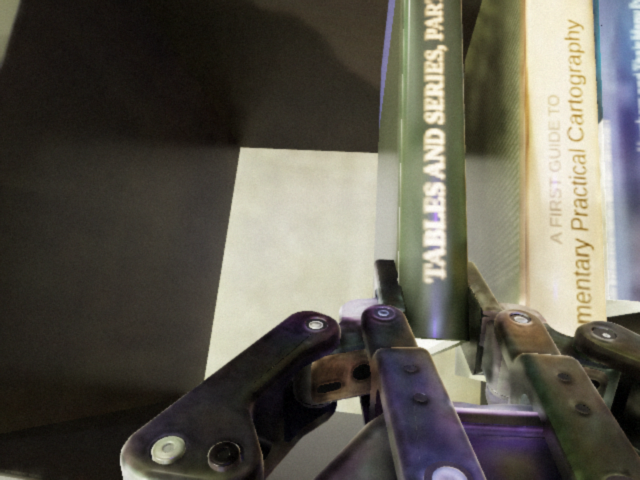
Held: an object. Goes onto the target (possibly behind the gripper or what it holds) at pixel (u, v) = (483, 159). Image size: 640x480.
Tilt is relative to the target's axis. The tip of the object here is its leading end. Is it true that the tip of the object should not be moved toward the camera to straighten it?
No
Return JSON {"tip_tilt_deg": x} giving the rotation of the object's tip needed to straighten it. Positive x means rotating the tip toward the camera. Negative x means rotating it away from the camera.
{"tip_tilt_deg": 4}
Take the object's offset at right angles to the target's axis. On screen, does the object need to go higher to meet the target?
No
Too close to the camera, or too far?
Too close.
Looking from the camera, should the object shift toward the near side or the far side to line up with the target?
Far side
